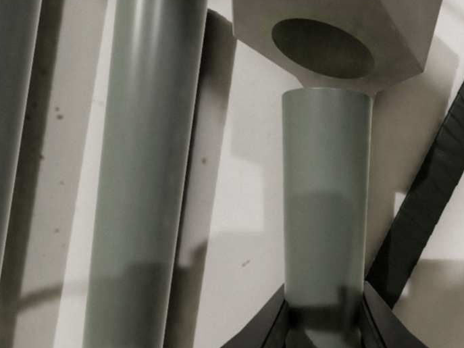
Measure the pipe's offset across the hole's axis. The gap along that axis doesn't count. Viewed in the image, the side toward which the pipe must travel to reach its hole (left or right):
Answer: Left
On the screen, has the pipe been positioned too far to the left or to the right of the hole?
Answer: It has been positioned too far to the right.
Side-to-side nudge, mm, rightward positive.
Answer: -4 mm
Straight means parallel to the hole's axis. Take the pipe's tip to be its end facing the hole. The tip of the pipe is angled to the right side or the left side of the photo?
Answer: It is angled to the left side.
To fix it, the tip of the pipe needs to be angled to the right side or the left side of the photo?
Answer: It needs to be angled to the right side.
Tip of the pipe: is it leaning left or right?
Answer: Left.
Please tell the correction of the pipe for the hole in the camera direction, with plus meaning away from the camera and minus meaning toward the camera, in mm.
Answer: -5 mm
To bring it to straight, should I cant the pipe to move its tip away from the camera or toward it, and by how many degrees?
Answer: Tip away from the camera, 4°
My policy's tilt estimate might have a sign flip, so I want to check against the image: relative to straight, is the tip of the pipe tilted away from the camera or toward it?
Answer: The tip is tilted toward the camera.
